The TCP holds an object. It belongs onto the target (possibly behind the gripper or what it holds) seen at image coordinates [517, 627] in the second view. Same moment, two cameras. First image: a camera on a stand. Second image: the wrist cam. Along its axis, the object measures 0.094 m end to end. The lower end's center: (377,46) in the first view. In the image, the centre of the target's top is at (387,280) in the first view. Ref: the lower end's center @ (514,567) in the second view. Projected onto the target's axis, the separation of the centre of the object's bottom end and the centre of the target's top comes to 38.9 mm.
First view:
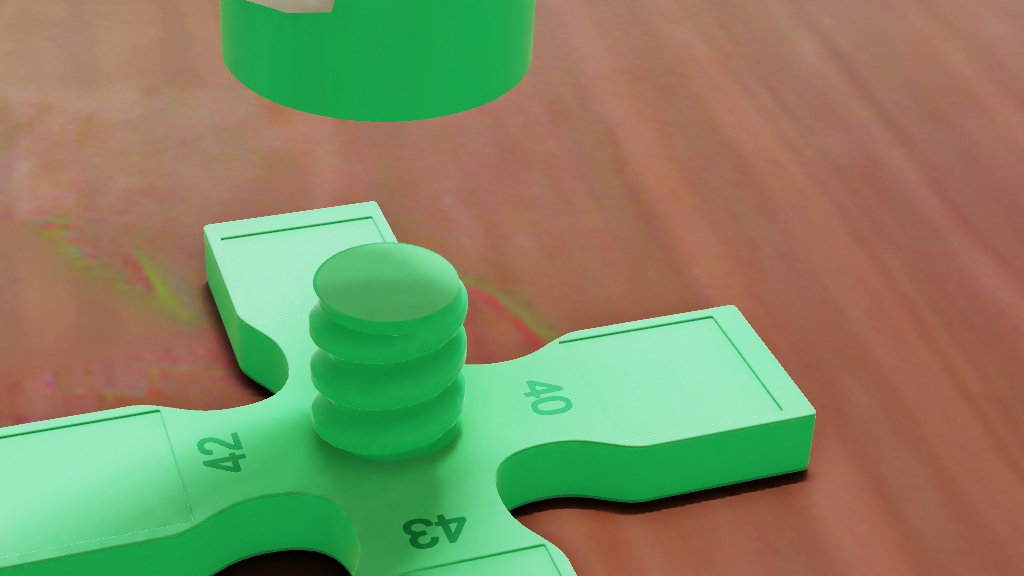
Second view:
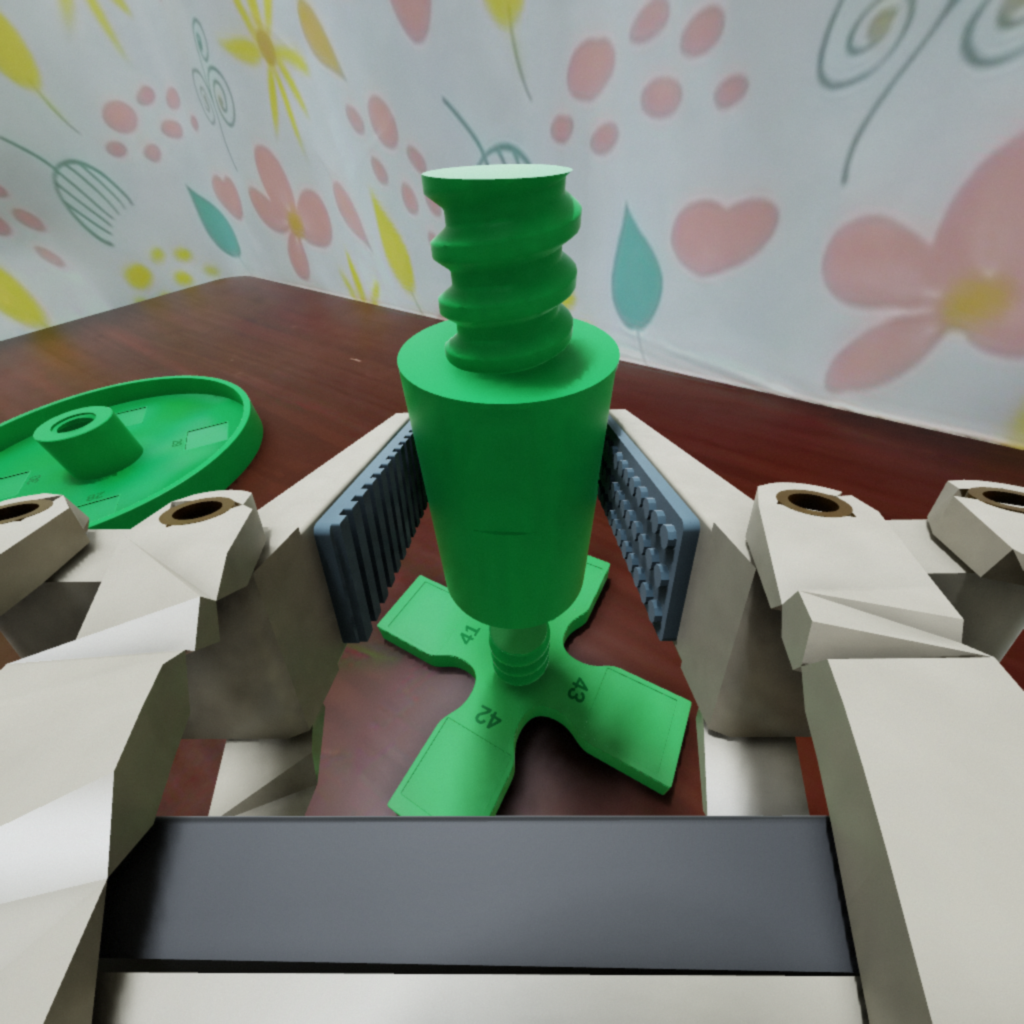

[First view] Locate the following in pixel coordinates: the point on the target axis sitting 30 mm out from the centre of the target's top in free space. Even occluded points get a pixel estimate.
(386,99)

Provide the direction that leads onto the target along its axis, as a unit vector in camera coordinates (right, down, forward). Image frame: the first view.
[-0.03, 0.83, 0.55]

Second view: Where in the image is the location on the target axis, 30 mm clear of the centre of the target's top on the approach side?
(514,579)

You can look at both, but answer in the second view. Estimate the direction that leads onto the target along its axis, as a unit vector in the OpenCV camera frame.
[0.04, 0.71, 0.70]

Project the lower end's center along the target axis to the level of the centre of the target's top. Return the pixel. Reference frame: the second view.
(518,631)

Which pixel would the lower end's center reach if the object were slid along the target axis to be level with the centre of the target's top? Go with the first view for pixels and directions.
(379,285)

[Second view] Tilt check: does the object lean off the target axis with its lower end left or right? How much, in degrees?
Left, 1°

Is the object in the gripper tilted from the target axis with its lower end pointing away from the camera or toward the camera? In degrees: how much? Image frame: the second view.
Toward, 1°

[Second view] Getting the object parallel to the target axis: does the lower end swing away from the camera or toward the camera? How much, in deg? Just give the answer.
Away, 1°

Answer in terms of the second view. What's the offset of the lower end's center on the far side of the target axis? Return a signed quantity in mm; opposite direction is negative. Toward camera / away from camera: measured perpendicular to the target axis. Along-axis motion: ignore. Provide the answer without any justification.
-1.9

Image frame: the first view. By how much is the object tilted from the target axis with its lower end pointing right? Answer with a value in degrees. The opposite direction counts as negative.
-1

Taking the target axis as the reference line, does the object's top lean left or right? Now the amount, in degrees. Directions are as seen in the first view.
Right, 1°
